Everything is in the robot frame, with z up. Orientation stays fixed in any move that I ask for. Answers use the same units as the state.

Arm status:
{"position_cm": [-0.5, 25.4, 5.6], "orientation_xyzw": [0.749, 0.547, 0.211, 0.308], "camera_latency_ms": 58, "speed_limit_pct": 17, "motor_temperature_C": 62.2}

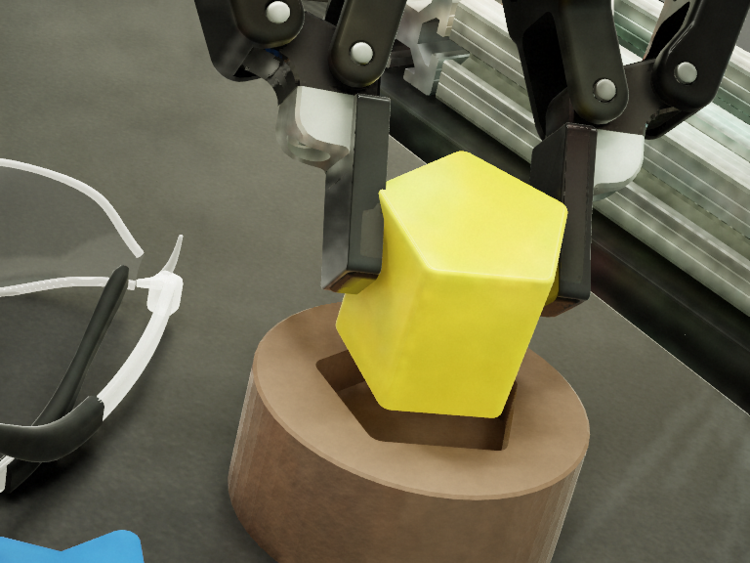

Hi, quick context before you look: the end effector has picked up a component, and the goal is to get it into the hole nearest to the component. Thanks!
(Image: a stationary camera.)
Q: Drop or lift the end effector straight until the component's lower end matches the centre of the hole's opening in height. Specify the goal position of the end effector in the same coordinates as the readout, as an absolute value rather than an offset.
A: [-0.5, 25.4, 4.8]
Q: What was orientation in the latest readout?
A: [0.749, 0.547, 0.211, 0.308]
